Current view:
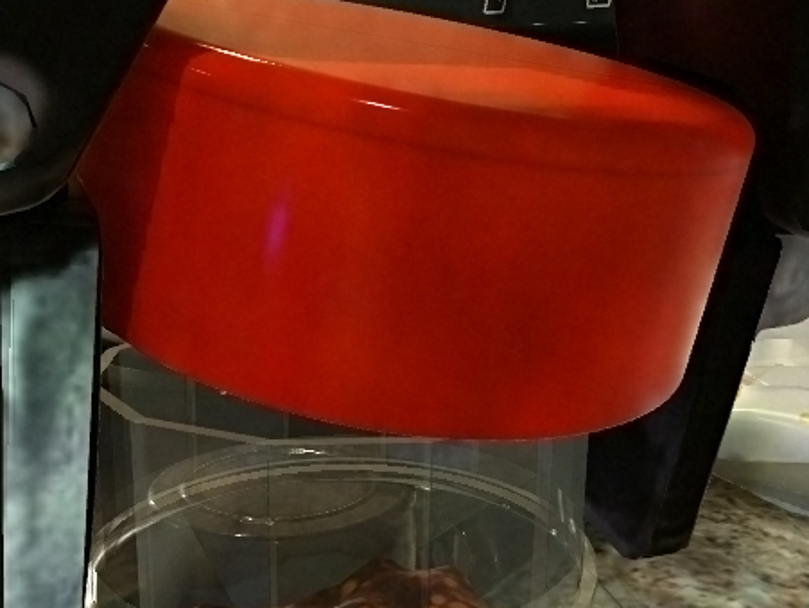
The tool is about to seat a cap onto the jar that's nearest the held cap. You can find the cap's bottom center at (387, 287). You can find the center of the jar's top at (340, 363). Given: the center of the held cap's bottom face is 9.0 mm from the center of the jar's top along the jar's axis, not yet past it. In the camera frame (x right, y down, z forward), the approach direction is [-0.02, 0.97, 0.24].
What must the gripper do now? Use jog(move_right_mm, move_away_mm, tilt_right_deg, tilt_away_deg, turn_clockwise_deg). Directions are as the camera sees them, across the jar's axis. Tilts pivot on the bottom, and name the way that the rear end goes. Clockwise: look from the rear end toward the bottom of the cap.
jog(-4.5, 6.2, -9, 10, 0)
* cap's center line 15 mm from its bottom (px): (416, 129)
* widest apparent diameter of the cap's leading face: 621 px
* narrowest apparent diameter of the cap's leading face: 225 px
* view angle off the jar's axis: 75.1 degrees
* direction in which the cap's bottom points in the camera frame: [-0.18, 0.90, 0.39]
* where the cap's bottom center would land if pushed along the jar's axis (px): (386, 380)
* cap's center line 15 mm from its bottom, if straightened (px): (389, 123)
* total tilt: 13.5 degrees
